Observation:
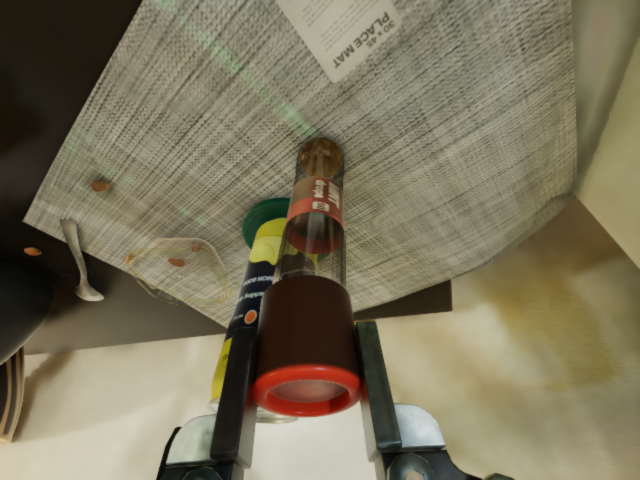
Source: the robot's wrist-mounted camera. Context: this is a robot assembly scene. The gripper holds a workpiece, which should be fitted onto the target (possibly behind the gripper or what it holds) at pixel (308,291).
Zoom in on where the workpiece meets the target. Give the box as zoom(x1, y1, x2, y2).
zoom(220, 250, 410, 440)
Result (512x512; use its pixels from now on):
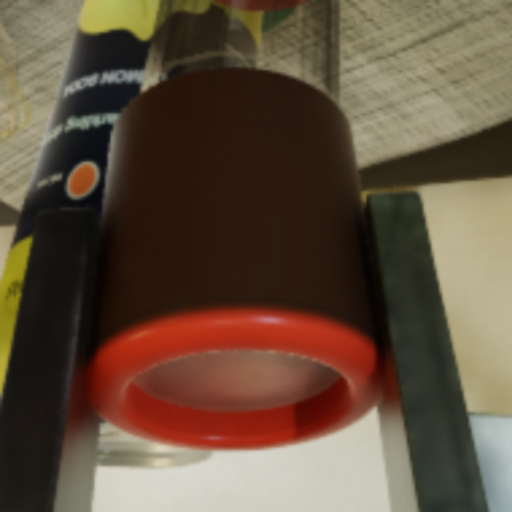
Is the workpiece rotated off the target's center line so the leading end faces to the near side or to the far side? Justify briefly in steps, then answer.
If it were straight, the workpiece would be seen about 61° from end-on
It's seen about 54° from end-on
Its rear end leans 61 - 54 = 7° to the near side, so its leading end points to the far side
Answer: far side
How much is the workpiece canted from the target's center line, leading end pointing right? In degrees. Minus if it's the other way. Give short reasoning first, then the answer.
Leading end at (232, 148)
30 mm back along its center line: (232, 338)
If it were straight, that would be at (211, 348)
The difference has a component of 19.9 px right
At about 7.61 px/mm, that's 19.9 / 7.61 = 2.6 mm
Its rear end leans asin(2.6 / 30) = 5° that way, so its leading end points left
Answer: -5
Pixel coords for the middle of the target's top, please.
(238, 110)
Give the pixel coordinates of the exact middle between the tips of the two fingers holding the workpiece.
(229, 227)
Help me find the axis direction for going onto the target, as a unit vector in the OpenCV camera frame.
[0.06, -0.73, 0.68]
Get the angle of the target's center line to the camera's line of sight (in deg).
58
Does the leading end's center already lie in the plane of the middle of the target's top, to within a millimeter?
no
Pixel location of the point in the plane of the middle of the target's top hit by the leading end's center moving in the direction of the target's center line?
(236, 110)
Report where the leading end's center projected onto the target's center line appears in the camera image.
(234, 148)
